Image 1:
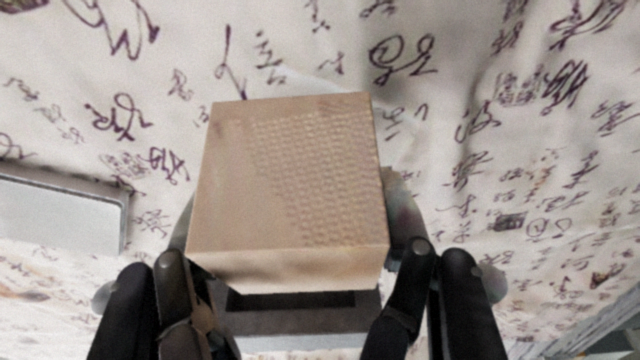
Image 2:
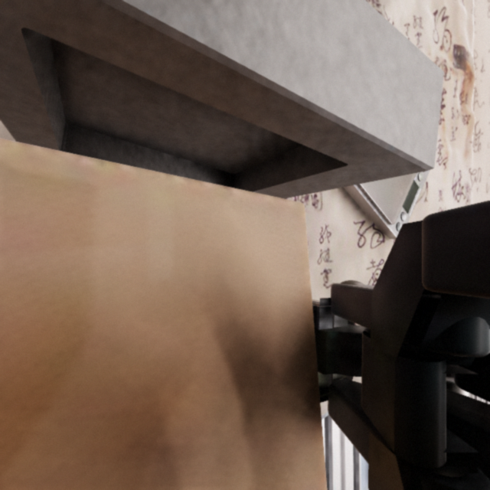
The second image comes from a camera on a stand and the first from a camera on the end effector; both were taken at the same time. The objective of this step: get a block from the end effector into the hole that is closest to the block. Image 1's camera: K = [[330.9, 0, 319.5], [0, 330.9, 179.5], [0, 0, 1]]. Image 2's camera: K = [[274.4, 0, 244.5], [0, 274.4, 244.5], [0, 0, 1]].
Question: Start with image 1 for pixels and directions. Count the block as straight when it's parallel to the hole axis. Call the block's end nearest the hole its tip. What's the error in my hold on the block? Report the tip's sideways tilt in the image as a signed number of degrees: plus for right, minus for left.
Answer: 5°
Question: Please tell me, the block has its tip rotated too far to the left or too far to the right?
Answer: Too far to the right.
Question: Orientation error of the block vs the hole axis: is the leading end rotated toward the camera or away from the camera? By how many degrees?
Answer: 12 degrees away
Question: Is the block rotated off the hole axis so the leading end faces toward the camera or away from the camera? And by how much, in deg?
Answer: 12 degrees away
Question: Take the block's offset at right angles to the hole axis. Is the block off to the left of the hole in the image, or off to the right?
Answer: It's off to the right.
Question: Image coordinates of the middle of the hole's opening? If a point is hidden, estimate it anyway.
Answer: (292, 250)
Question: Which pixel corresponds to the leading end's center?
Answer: (307, 228)
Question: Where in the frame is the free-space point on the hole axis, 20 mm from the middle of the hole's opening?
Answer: (289, 229)
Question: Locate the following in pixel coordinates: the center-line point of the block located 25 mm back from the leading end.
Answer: (300, 206)
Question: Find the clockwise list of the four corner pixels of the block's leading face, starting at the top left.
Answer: (251, 178), (363, 172), (376, 289), (240, 294)
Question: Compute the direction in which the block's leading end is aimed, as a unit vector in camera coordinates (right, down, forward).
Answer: [0.07, 0.49, 0.87]
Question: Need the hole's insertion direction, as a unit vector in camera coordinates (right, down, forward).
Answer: [0.02, 0.67, 0.75]
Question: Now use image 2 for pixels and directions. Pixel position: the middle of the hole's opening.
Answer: (183, 158)
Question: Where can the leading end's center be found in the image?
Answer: (141, 219)
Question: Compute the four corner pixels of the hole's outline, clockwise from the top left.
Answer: (19, 24), (350, 164), (231, 197), (60, 154)
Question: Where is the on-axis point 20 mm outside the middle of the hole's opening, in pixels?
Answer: (173, 230)
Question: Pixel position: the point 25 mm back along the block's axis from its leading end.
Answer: (137, 318)
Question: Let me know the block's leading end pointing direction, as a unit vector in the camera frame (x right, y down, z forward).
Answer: [-0.03, -0.98, 0.20]
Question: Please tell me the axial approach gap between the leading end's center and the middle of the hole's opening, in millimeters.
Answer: 18.4
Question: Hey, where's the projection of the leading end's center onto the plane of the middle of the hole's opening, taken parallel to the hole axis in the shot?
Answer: (151, 150)
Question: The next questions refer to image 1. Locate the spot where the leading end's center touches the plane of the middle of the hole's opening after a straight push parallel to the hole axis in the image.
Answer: (308, 247)
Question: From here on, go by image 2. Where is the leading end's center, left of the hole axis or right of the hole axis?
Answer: left
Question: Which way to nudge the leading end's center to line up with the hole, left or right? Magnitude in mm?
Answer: 8.4 mm right
